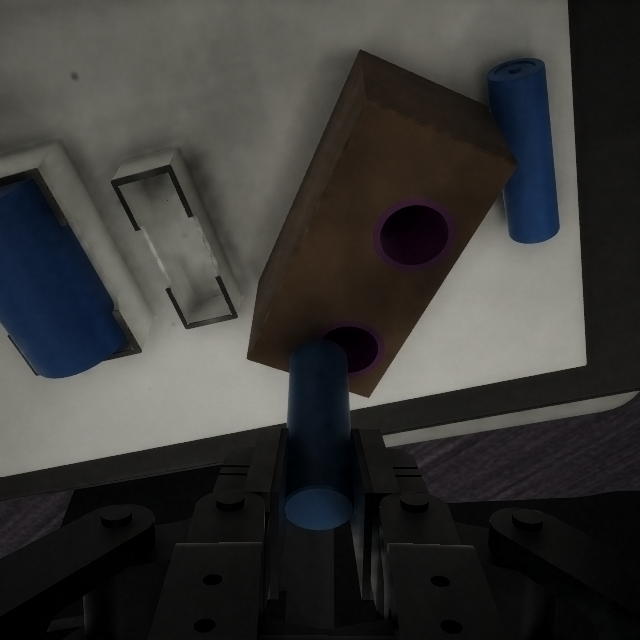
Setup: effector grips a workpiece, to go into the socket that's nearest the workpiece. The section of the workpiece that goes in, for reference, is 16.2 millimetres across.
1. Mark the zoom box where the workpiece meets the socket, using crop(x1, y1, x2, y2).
crop(200, 290, 460, 550)
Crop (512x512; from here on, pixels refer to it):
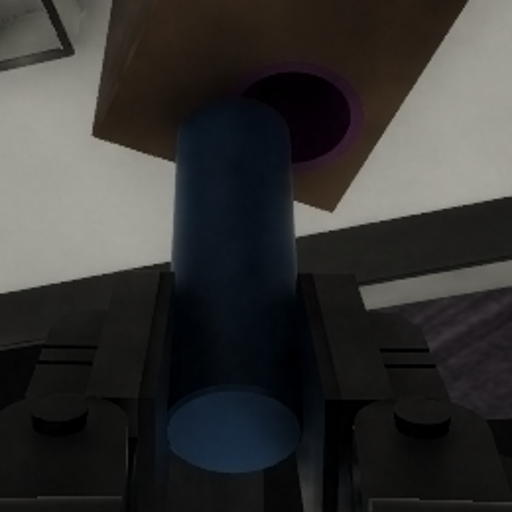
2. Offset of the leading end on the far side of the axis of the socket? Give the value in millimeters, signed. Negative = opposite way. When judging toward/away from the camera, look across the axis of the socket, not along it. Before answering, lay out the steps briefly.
Leading end at [233, 137], socket at [291, 118]
Gap along the axis ≈ 2.0 mm
Pushed straight in, it lands at [233, 128]
Its miss has a component of 9.2 px away from the camera
Scale that way ≈ 5.37 px/mm
Offset = 9.2 / 5.37 = 1.7 mm
Answer: 1.7
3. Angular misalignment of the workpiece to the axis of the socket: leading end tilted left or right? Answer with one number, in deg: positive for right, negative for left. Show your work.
Leading end at [233, 137]
30 mm back along its center line: [234, 297]
If it were straight, that would be at [230, 295]
The difference has a component of 4.1 px right
At about 8.07 px/mm, that's 4.1 / 8.07 = 0.5 mm
Its rear end leans asin(0.5 / 30) = 1° that way, so its leading end points left
Answer: -1
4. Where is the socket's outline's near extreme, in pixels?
[292, 71]
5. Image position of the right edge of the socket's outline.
[351, 118]
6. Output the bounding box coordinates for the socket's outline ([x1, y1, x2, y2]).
[232, 71, 350, 163]
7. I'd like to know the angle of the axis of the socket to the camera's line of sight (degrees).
40°
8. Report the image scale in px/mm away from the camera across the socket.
5.4
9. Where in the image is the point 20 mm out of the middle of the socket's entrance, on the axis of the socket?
[294, 216]
